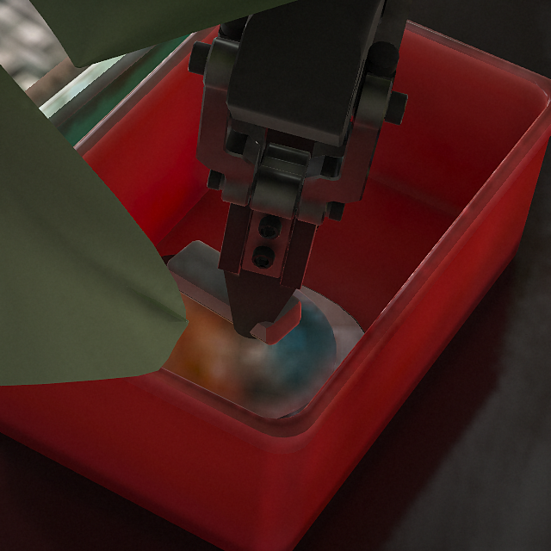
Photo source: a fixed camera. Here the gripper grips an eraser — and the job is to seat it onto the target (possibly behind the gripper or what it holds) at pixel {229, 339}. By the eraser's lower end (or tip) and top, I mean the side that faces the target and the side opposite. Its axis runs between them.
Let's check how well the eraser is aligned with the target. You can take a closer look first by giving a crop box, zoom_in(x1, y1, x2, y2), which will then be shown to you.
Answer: zoom_in(90, 160, 400, 470)
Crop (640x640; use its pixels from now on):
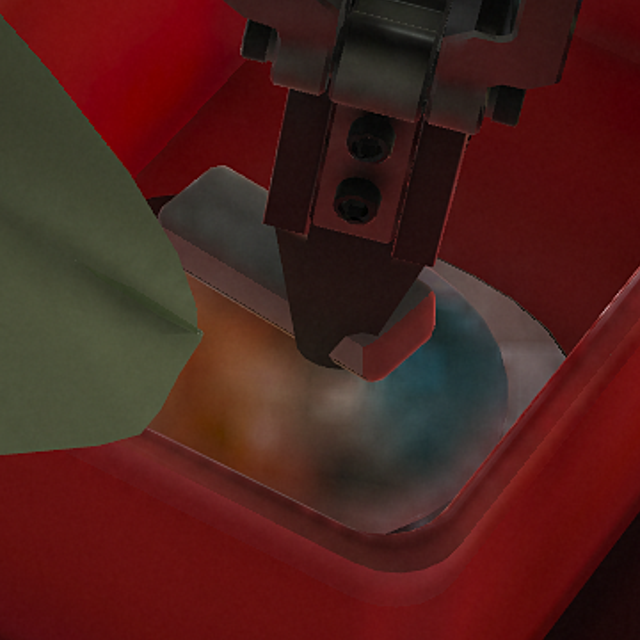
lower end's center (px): (295, 298)
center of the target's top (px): (287, 371)
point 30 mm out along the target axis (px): (298, 202)
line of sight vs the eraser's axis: 44.5°
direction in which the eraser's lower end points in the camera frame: [-0.01, 0.71, 0.70]
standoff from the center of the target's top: 0.0130 m
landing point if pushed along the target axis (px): (290, 369)
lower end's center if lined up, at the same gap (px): (292, 299)
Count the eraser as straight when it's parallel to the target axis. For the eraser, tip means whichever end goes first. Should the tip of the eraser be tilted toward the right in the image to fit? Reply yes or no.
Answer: no
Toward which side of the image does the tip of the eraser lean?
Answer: Right
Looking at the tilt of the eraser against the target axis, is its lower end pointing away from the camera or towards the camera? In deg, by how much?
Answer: towards, 0.7°
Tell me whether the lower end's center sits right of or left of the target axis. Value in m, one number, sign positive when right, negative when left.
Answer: 0.0004
